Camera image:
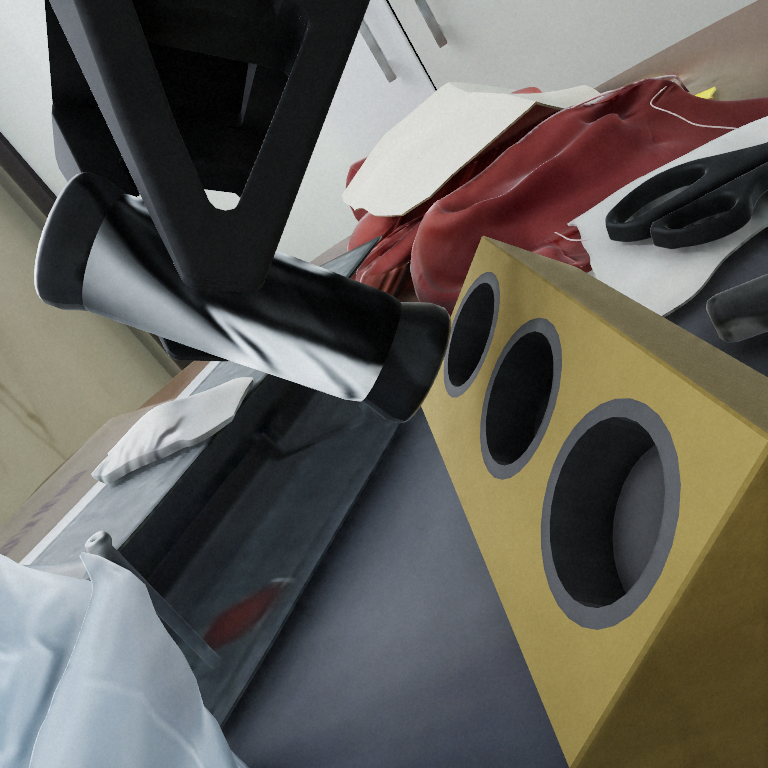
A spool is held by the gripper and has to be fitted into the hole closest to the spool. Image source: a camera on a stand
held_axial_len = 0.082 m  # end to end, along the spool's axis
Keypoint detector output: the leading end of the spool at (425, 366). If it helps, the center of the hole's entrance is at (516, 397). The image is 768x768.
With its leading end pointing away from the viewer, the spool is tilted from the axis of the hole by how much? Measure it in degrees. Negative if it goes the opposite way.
0.4
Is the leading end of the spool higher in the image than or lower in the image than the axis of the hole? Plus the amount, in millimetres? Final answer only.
Higher, 1 mm
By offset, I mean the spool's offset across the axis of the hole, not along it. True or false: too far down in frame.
False
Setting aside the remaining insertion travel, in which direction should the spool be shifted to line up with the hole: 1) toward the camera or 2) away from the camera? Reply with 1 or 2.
1
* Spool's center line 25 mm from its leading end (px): (325, 330)
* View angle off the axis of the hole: 65.1 deg
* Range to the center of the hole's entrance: 15.4 cm
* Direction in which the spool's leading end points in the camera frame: [0.92, 0.32, 0.24]
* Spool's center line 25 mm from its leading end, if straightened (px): (323, 337)
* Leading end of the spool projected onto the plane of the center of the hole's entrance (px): (507, 389)
